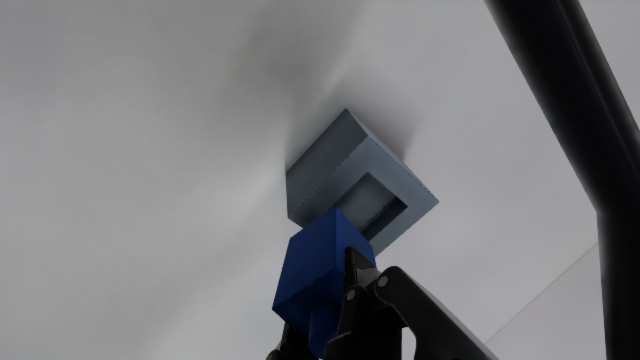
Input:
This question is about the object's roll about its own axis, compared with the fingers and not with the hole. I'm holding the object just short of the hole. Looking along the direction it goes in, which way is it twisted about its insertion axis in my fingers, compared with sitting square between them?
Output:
Clockwise
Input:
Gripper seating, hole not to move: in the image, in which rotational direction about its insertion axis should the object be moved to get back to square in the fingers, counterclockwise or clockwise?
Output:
Counterclockwise
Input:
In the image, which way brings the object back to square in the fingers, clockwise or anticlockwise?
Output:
anticlockwise
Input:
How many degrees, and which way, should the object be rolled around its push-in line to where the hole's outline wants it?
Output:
8° counterclockwise.
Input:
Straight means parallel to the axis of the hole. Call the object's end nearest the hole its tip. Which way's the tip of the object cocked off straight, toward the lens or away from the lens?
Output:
Away
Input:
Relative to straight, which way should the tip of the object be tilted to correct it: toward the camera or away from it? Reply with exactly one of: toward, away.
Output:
toward
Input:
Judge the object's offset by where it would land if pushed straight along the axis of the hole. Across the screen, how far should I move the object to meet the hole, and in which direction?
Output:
33.8 mm to the right
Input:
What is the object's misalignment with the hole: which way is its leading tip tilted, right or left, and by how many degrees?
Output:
Right, 7 degrees
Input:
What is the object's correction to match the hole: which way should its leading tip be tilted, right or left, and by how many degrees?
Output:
Left, 7 degrees
